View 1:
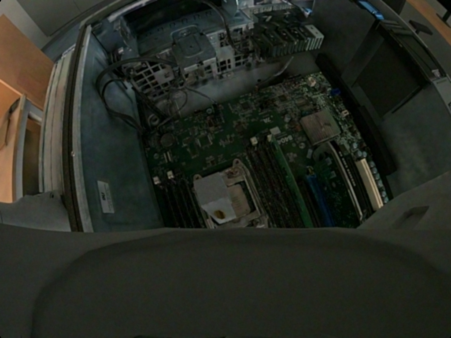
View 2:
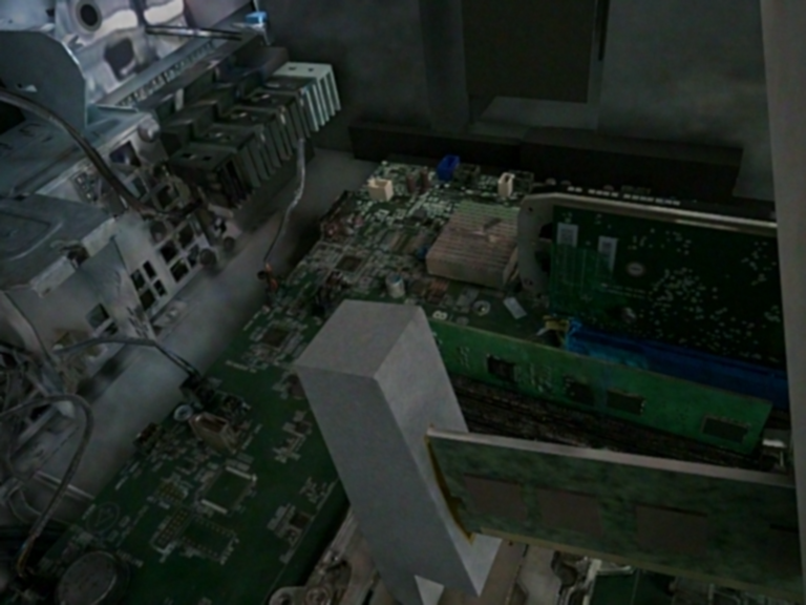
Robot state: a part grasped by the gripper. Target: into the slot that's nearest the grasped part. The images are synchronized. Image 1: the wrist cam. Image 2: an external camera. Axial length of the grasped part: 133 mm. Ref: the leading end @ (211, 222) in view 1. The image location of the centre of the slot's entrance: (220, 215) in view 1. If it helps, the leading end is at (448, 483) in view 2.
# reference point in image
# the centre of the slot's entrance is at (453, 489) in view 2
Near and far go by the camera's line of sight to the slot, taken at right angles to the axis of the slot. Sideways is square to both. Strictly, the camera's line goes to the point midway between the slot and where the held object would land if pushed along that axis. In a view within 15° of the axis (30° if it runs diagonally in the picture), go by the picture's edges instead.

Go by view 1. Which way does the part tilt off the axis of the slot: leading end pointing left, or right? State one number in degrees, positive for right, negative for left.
-6
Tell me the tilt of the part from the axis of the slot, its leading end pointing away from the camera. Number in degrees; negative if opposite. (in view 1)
-1
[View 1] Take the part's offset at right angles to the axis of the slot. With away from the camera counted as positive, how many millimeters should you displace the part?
13.5 mm
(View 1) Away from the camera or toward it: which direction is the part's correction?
Away from the camera.
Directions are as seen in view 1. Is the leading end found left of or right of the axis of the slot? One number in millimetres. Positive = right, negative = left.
-8.2
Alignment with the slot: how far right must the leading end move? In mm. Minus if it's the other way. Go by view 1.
8.2
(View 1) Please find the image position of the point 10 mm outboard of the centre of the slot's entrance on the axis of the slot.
(224, 226)
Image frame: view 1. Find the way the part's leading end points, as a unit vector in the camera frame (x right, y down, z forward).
[-0.42, -0.81, 0.40]
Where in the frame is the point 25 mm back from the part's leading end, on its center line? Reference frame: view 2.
(584, 507)
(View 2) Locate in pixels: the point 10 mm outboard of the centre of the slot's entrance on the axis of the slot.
(496, 501)
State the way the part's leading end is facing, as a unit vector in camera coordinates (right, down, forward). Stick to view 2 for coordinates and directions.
[-0.89, -0.03, 0.46]
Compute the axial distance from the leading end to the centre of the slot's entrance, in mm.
6.2
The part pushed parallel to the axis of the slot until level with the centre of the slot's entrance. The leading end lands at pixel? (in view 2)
(421, 475)
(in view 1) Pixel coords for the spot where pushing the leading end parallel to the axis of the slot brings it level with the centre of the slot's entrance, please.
(209, 214)
